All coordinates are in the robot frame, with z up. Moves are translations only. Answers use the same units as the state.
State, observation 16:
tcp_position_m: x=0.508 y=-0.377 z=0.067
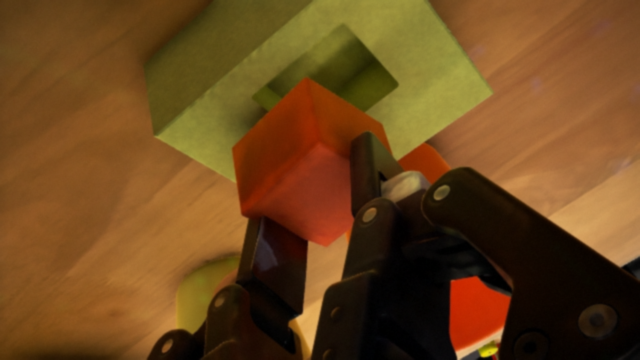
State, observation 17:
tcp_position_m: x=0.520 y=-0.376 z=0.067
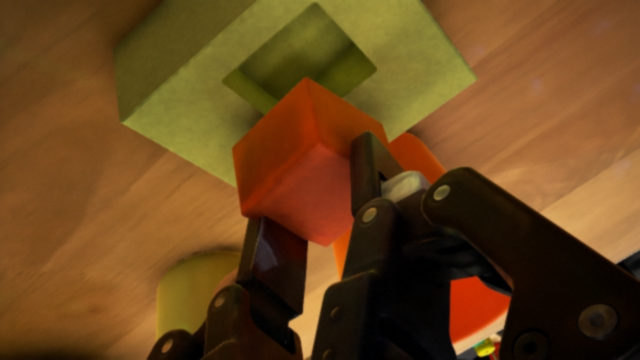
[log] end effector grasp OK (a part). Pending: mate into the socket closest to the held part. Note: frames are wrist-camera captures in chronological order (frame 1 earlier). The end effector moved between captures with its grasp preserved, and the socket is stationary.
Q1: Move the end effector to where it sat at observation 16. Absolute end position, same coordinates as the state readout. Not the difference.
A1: x=0.508 y=-0.377 z=0.067

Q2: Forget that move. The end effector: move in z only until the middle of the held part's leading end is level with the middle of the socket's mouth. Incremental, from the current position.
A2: x=0.000 y=0.000 z=-0.010

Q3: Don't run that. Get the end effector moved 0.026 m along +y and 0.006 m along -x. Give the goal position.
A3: x=0.514 y=-0.350 z=0.067
